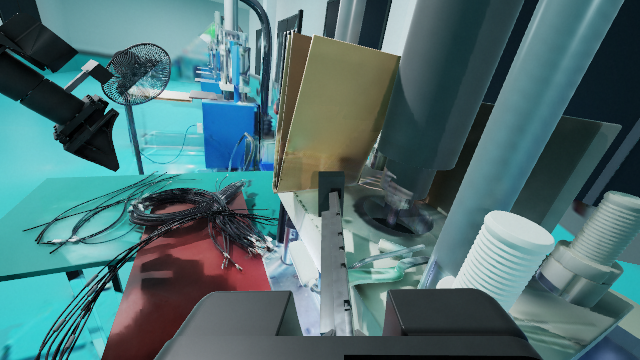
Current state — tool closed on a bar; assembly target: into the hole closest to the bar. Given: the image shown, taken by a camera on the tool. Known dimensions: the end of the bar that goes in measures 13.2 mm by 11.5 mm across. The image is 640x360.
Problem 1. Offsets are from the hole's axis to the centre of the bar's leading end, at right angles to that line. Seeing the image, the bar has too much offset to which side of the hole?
The left

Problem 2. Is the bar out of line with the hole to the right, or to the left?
left

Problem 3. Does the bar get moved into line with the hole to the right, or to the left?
right

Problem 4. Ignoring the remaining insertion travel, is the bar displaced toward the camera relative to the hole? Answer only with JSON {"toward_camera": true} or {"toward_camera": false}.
{"toward_camera": true}

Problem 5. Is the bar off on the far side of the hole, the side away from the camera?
No
